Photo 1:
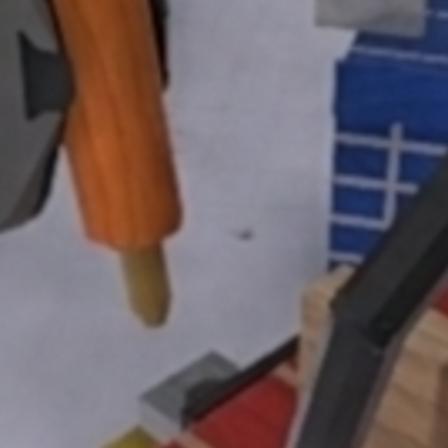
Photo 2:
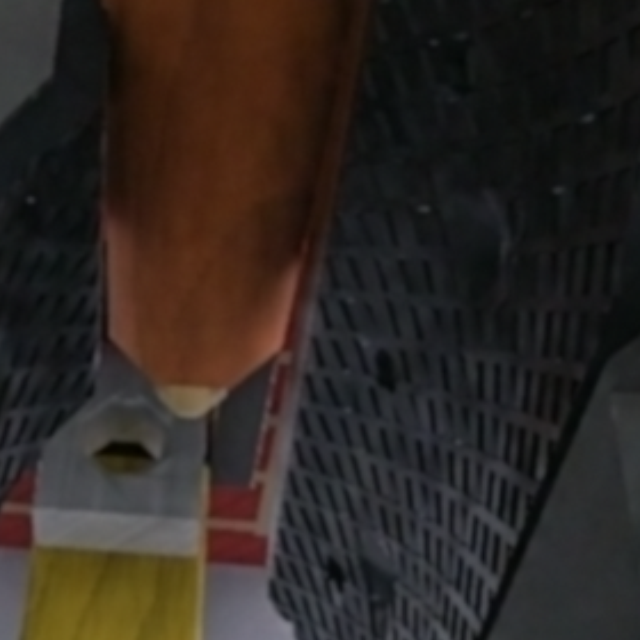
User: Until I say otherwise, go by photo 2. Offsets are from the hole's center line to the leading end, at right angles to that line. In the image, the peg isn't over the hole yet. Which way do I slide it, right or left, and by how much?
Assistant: Left, 5.6 mm

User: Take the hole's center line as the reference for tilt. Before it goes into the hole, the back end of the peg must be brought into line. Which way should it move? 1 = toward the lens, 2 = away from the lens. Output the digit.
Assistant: 2

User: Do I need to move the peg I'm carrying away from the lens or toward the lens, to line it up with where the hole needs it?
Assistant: I need to move it away from the lens.
